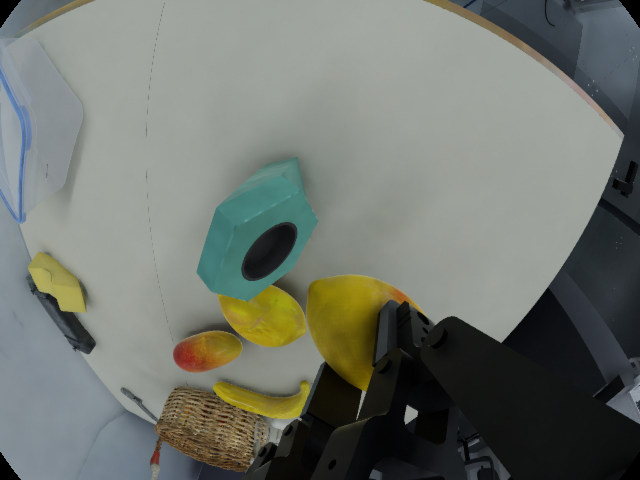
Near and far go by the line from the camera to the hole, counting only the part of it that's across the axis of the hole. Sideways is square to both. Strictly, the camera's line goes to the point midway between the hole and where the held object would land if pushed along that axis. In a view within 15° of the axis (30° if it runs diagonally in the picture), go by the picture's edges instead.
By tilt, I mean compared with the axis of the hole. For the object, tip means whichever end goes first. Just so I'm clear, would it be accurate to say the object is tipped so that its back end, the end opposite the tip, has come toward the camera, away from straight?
No

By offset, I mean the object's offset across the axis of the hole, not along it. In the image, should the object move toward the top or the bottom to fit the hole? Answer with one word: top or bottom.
bottom

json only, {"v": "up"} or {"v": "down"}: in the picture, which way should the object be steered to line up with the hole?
{"v": "down"}
